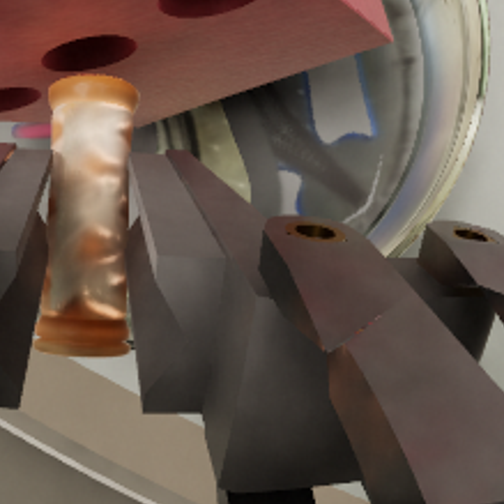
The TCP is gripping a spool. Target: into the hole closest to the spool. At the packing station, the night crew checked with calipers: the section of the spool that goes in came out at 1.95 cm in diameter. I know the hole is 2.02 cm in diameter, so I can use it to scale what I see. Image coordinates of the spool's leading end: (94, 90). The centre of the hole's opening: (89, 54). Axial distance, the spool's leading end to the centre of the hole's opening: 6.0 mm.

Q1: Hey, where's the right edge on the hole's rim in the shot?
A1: (137, 46)
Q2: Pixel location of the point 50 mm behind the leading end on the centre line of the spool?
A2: (82, 326)
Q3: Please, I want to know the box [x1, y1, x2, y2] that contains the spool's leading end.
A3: [48, 73, 139, 105]
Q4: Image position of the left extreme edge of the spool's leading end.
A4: (49, 89)
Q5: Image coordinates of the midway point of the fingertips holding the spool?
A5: (88, 203)
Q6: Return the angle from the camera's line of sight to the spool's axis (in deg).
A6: 69 deg
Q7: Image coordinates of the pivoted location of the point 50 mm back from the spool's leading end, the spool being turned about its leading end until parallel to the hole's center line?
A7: (136, 321)
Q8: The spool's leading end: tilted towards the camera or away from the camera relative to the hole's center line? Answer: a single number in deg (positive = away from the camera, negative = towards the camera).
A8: 5
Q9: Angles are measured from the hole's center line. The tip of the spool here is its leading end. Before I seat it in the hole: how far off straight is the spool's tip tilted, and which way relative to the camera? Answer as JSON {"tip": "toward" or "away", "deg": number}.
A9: {"tip": "away", "deg": 5}
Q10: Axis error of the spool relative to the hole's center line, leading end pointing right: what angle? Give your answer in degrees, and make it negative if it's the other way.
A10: 12
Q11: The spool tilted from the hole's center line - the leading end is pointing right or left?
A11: Right
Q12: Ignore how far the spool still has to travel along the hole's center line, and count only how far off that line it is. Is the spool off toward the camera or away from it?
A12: away
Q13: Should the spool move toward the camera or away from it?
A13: toward
